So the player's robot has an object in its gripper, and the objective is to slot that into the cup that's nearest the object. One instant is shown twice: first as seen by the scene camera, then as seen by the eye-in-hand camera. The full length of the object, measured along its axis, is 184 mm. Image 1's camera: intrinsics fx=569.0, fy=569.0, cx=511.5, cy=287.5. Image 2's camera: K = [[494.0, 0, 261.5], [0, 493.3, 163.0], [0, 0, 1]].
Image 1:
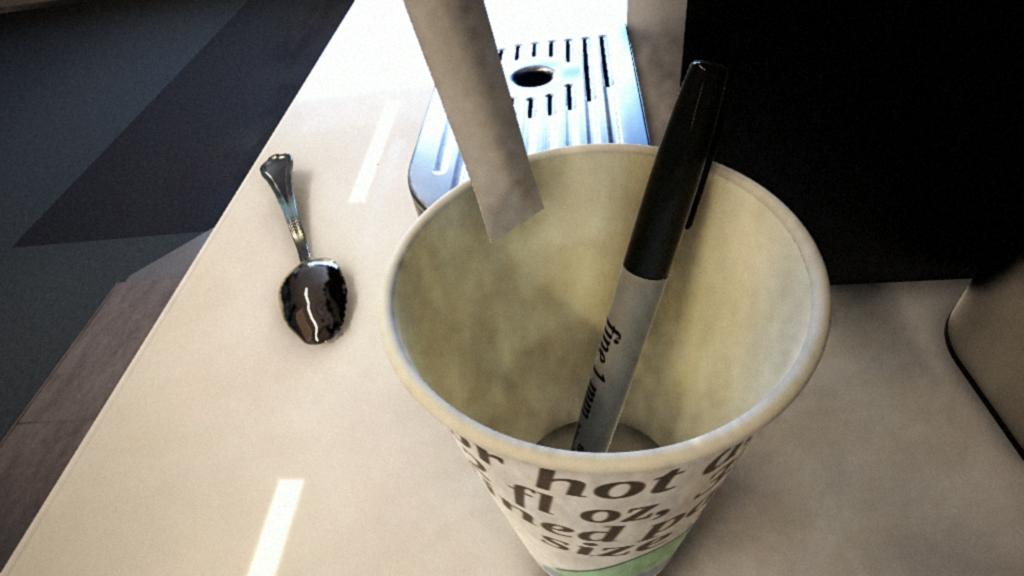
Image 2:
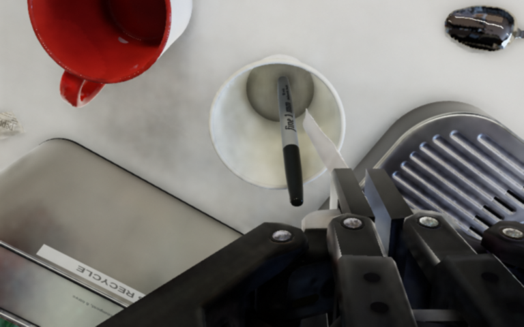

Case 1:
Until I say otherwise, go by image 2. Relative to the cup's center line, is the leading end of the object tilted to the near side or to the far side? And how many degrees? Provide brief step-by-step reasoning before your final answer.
Leading end at (306, 119)
50 mm back along its center line: (315, 135)
If it were straight, that would be at (309, 144)
The difference has a component of 8.7 px to the near side
At about 1.74 px/mm, that's 8.7 / 1.74 = 5.0 mm
Its rear end leans asin(5.0 / 50) = 6° that way, so its leading end points to the far side
So: Far side, 6°

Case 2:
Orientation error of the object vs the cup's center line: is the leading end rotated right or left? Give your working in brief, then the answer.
Leading end at (306, 119)
50 mm back along its center line: (315, 135)
If it were straight, that would be at (309, 144)
The difference has a component of 6.4 px right
At about 1.84 px/mm, that's 6.4 / 1.84 = 3.5 mm
Its rear end leans asin(3.5 / 50) = 4° that way, so its leading end points left
So: Left

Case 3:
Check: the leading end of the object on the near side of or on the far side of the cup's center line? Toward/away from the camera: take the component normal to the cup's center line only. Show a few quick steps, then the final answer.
Image 2: leading end at (306, 119), cup at (276, 127)
Image 1: leading end at (517, 225), cup at (592, 262)
Let g be the gap along the axis, d the offset away from image 2's camera, and s the offset to the right in image 2
s ≈ 19.3 mm
In image 2 it looks -6.8 mm out along the axis: 0.29 g + 0.95 d - 0.1 s = -6.8
In image 1 it looks 9.0 mm out along the axis: 0.72 g + 0.42 d + 0.55 s = 9.0
Solving: g = 0.9 mm, d = -5.4 mm
So: Near side

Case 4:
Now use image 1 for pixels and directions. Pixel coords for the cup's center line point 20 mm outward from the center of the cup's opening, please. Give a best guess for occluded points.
(589, 182)

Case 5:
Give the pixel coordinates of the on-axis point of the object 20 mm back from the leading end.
(493, 148)

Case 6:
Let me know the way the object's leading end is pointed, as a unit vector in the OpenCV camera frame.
[0.25, 0.67, 0.69]

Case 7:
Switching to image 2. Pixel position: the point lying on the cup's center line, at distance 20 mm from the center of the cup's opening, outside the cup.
(275, 137)

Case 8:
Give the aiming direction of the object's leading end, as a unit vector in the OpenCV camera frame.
[-0.01, -0.26, 0.97]

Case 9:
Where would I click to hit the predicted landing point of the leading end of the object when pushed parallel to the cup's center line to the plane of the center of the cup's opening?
(306, 119)

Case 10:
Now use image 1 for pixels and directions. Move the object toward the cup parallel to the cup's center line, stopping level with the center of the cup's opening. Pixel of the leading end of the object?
(518, 228)
